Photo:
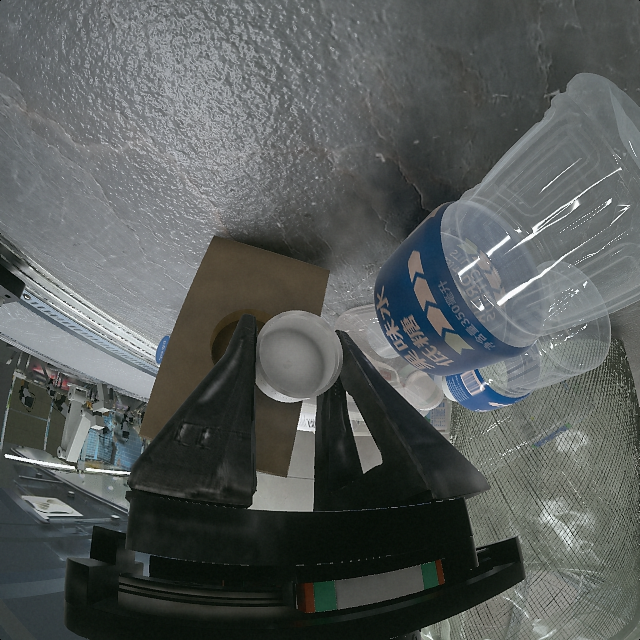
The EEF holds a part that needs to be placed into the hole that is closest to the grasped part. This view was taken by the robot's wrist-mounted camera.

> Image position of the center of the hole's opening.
(250, 346)

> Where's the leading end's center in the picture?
(287, 364)

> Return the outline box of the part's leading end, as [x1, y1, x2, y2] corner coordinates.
[250, 329, 323, 402]

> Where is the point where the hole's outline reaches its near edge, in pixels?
(234, 383)

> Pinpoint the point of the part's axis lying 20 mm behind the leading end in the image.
(300, 353)

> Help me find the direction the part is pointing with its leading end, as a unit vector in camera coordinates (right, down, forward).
[-0.31, 0.33, 0.89]

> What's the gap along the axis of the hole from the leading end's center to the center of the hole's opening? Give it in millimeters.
14 mm

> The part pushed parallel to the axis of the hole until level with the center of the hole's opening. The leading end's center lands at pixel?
(281, 373)

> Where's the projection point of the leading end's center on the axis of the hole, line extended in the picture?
(252, 335)

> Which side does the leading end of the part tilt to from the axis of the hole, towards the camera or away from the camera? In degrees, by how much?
away, 2 degrees

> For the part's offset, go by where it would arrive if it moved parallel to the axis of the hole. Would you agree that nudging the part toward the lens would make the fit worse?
Yes

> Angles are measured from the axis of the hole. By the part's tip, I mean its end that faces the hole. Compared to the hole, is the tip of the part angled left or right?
Left.

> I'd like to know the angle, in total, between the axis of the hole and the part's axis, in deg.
4 degrees
